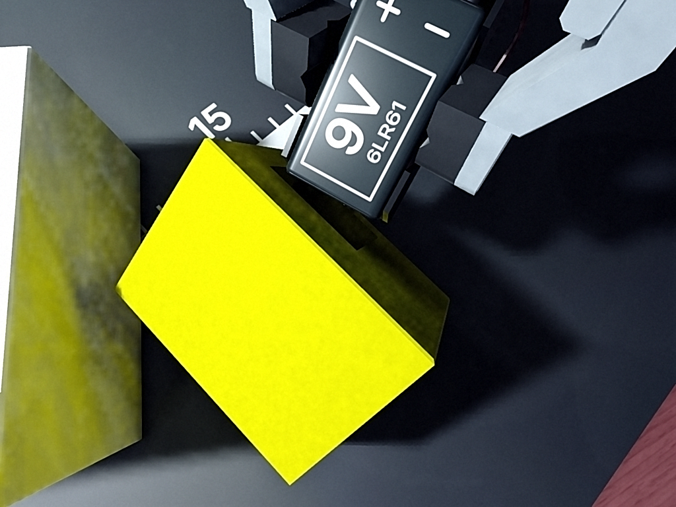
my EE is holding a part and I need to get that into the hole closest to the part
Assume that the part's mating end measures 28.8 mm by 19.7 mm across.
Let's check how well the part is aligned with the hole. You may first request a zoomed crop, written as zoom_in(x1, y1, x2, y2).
zoom_in(140, 10, 510, 380)
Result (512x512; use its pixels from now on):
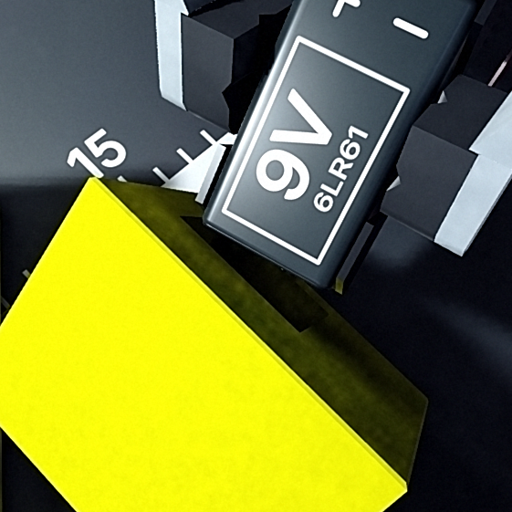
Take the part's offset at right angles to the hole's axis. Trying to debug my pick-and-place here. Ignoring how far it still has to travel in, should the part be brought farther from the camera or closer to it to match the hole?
Farther
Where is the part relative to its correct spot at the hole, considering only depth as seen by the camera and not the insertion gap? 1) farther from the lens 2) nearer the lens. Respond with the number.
2
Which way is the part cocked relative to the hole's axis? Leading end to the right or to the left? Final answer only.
right
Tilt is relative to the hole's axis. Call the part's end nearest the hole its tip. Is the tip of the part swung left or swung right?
It's swung right.
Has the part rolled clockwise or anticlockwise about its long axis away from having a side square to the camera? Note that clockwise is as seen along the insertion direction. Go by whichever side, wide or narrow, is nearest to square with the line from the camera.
clockwise
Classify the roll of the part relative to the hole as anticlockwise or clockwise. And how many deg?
anticlockwise, 5°
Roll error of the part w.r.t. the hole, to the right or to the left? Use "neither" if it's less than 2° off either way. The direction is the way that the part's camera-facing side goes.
right
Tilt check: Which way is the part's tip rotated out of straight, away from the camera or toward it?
The tip is rotated 3° toward the camera.
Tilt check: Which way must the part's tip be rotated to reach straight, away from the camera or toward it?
The tip must be rotated 3° away from the camera.
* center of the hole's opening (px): (260, 269)
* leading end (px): (273, 258)
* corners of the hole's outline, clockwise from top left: (179, 215), (229, 218), (330, 315), (299, 332)
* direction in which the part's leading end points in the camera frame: [-0.43, 0.84, 0.34]
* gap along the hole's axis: 4.1 mm
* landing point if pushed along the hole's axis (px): (259, 275)
